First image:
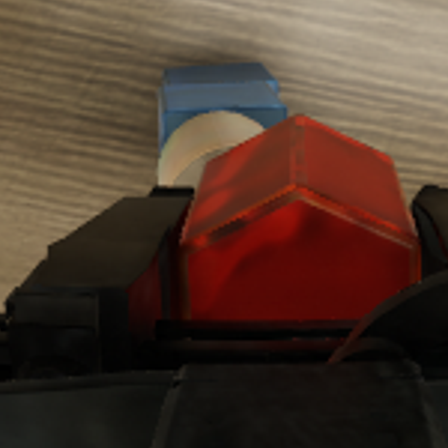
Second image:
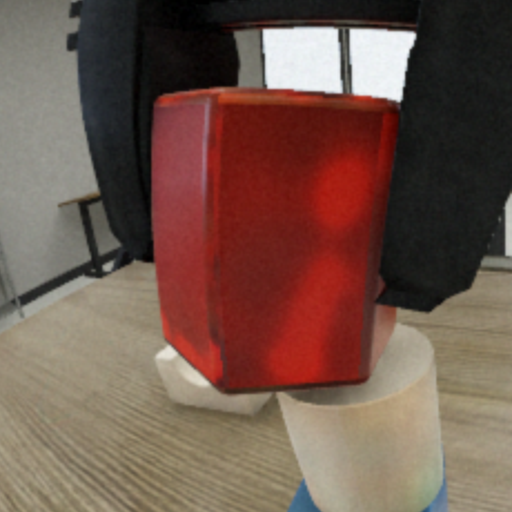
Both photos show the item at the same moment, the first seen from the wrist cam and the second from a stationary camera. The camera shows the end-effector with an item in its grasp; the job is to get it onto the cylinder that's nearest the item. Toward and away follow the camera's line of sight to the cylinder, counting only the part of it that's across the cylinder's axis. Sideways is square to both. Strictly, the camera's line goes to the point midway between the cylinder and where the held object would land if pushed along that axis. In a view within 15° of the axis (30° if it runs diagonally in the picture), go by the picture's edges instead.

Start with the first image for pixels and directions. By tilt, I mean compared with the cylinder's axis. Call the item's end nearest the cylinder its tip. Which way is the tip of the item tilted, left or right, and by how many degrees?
Right, 11 degrees
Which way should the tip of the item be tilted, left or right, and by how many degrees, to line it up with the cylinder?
Left, 11 degrees
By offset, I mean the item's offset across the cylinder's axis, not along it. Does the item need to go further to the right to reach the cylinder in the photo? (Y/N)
N
